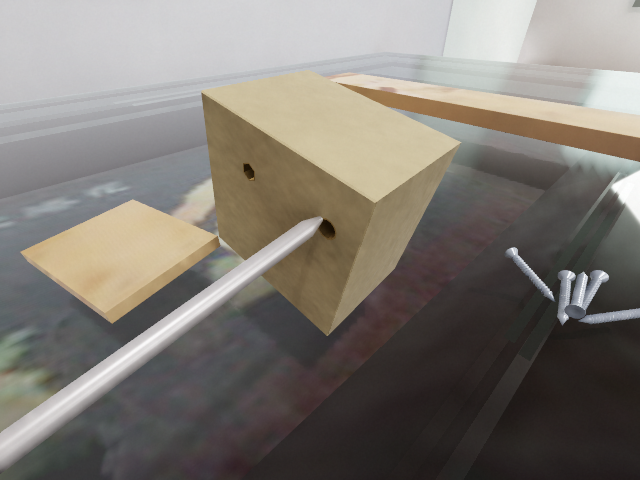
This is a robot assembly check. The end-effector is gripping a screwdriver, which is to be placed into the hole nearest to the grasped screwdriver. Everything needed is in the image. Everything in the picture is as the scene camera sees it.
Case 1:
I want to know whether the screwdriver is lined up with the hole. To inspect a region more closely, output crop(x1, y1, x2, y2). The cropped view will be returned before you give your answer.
crop(220, 160, 350, 290)
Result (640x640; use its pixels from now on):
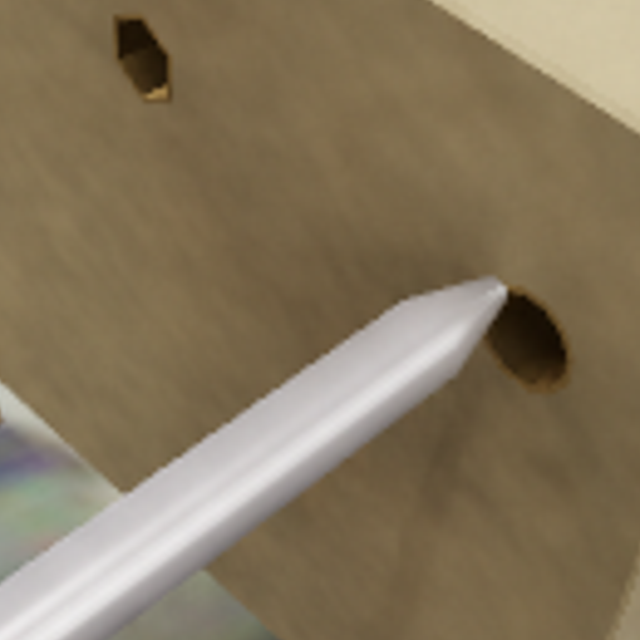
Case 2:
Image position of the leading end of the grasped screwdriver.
(495, 289)
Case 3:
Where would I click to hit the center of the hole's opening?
(525, 340)
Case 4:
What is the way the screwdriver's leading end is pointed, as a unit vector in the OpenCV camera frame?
[0.66, -0.52, 0.55]
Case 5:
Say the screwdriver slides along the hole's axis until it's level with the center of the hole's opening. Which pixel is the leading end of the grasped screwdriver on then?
(505, 283)
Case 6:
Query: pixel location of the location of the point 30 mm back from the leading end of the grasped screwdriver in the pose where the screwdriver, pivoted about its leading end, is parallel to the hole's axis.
(64, 564)
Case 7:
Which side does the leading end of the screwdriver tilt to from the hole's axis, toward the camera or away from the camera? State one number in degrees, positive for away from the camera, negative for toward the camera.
-3
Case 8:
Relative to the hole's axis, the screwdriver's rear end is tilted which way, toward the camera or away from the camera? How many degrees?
away, 3°
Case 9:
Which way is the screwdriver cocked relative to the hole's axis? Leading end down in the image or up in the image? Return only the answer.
up
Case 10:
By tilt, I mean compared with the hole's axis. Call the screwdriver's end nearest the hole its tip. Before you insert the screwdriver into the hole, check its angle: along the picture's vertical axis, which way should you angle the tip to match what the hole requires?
Down
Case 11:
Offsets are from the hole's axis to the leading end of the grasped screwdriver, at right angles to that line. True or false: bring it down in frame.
True
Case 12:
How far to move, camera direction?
1.4 mm away from the camera.
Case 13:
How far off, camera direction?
1.4 mm too close to the camera.
